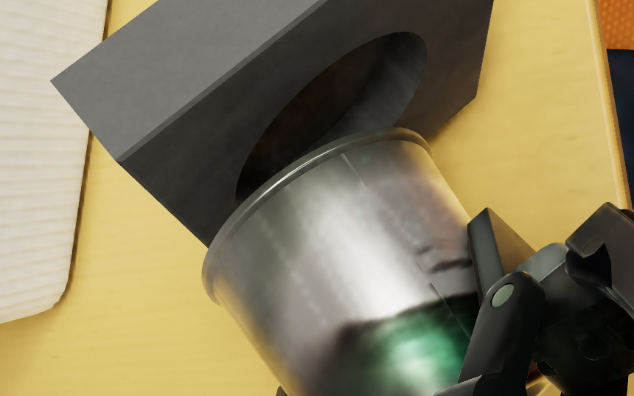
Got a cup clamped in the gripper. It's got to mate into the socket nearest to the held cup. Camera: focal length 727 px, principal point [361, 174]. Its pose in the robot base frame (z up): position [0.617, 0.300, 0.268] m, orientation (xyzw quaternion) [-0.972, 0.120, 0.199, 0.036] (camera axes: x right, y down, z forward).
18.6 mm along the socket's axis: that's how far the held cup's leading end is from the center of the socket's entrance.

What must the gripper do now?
Tilt the cup's back end 6° to the right and 9° further from the camera, pivoting on its leading end. Shift the cup 19.5 mm to the right and 6.7 mm further from the camera. Then slide it straight in.
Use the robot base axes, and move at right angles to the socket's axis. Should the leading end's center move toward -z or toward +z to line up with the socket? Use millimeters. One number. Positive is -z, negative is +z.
12.4
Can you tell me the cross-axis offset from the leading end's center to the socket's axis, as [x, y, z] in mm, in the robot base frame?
[14.0, 8.8, -12.4]
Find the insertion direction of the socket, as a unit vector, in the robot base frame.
[-0.53, 0.85, 0.00]
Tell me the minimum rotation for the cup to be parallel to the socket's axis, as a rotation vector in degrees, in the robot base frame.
[9, 5, 3]
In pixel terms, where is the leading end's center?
[322, 222]
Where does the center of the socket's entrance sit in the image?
[336, 131]
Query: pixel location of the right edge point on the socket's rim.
[426, 46]
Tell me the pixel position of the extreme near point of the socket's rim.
[304, 86]
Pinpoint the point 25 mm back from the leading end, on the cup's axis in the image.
[374, 298]
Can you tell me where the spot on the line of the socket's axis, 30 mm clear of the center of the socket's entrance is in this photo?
[409, 207]
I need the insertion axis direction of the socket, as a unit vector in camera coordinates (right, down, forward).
[-0.66, -0.69, 0.30]
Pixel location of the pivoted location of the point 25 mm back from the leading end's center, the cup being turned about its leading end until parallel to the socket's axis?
[386, 293]
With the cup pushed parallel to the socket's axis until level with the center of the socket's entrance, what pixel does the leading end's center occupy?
[277, 173]
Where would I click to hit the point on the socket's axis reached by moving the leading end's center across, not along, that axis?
[380, 177]
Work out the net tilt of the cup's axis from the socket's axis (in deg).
11
